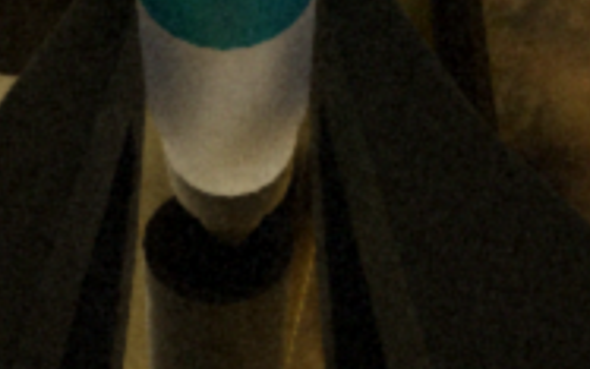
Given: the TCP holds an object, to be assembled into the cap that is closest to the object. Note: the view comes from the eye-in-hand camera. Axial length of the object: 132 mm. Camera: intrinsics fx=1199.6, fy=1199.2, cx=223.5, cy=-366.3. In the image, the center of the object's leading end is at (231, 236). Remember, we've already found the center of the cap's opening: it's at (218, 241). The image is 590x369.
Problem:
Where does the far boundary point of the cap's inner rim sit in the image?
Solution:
(219, 194)

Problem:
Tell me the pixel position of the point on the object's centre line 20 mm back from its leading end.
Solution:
(229, 158)

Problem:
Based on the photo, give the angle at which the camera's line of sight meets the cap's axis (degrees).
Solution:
45

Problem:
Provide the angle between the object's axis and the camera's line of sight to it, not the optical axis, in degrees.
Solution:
21

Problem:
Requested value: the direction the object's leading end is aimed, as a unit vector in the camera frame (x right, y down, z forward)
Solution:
[0.01, 0.74, 0.67]

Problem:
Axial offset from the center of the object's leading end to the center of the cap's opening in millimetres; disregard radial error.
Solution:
1 mm

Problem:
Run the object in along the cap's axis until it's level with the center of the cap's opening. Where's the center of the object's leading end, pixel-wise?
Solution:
(231, 244)

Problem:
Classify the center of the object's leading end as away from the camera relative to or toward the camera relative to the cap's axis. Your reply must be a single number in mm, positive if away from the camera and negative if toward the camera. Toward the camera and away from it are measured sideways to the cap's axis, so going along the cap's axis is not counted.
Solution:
0

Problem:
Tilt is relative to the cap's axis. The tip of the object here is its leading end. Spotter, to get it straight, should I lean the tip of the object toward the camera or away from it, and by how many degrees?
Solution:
Toward the camera, 24°
